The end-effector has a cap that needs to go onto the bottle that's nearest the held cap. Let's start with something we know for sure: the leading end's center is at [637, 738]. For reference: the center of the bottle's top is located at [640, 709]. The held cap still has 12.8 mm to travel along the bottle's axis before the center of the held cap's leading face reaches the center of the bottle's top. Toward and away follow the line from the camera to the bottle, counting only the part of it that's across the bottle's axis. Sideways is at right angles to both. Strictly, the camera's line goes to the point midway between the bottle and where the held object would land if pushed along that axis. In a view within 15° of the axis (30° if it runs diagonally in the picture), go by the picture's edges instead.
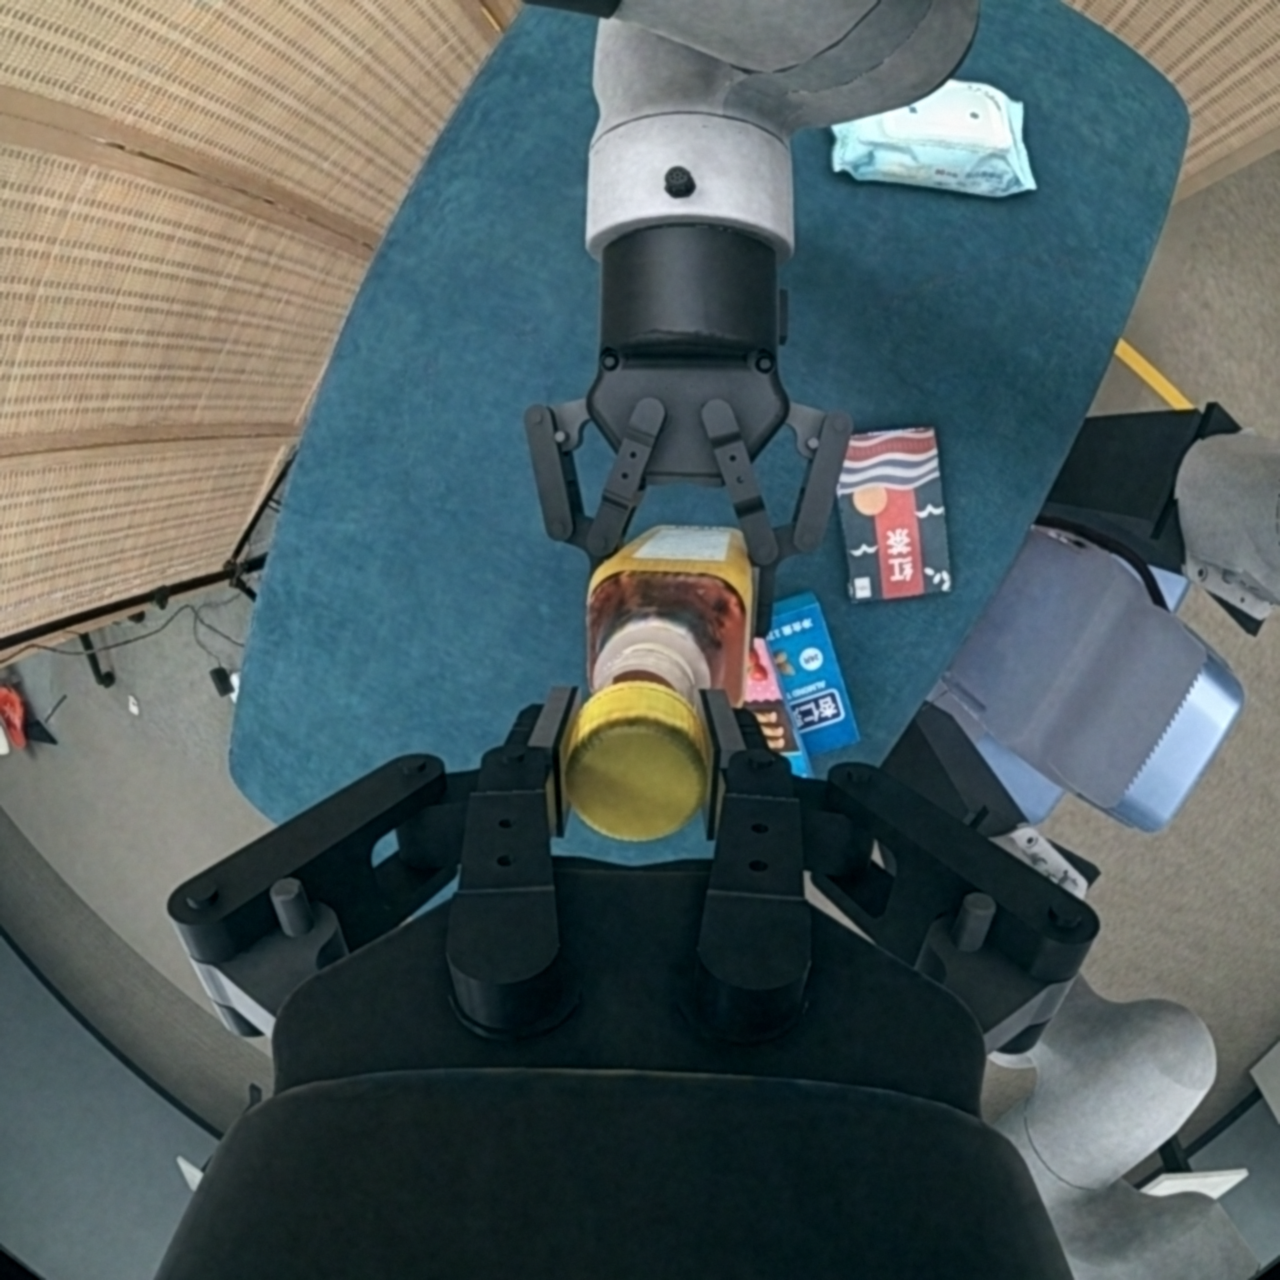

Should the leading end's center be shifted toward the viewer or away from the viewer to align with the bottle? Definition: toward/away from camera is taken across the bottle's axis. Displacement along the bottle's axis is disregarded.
Toward
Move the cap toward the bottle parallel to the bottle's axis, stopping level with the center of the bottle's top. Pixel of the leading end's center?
[645, 718]
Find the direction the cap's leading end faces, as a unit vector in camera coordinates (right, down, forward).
[0.01, -0.34, 0.94]
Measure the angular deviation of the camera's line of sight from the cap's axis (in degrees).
29 deg
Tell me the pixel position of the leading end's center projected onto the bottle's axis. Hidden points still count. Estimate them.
[631, 729]
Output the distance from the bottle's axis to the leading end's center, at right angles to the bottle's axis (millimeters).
2.8 mm
